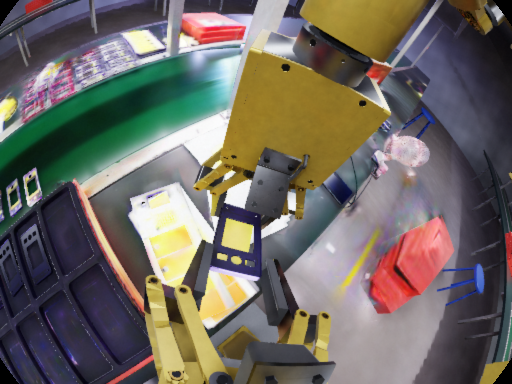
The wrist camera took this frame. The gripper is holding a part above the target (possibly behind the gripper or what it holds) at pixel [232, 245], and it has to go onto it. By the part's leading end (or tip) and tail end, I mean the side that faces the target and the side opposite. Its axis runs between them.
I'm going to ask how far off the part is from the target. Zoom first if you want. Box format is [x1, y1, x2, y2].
[170, 170, 330, 330]
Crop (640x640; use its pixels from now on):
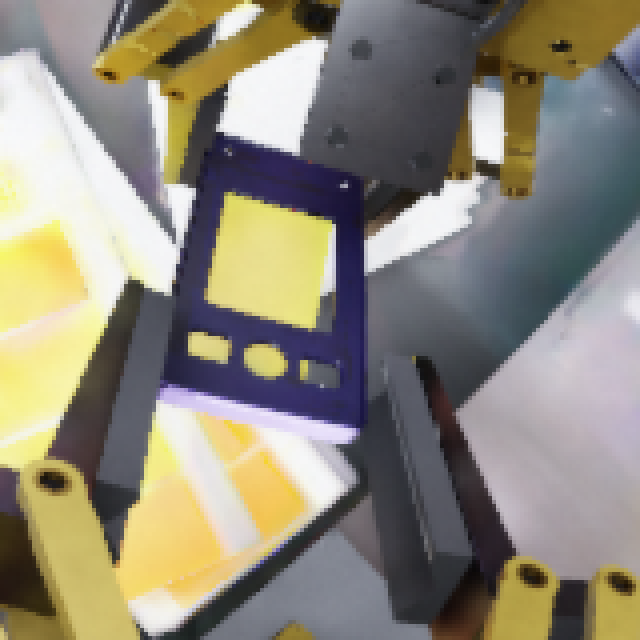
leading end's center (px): (270, 275)
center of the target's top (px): (250, 300)
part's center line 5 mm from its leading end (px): (275, 263)
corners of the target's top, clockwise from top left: (210, 172), (337, 206), (296, 433), (155, 401)
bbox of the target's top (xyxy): [155, 172, 337, 433]
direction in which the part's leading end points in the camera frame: [-0.34, 0.80, 0.50]
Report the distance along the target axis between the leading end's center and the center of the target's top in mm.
Can't tell exactly at this size: probably 32 to 61 mm. A closer look would settle it.
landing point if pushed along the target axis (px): (246, 307)
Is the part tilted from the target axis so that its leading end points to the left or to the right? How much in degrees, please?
left, 6°
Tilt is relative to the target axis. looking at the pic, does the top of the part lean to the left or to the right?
right
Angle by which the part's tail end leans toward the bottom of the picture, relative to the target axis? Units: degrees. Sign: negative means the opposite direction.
-29
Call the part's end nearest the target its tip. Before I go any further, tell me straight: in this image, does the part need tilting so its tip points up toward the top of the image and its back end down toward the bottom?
Yes
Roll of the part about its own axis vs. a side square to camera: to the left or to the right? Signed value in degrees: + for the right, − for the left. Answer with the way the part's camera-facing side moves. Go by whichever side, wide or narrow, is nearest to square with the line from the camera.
11
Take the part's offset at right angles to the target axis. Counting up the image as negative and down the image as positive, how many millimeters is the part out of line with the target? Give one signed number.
+3 mm
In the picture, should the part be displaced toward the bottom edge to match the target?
No
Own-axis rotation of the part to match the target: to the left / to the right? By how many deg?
right, 1°
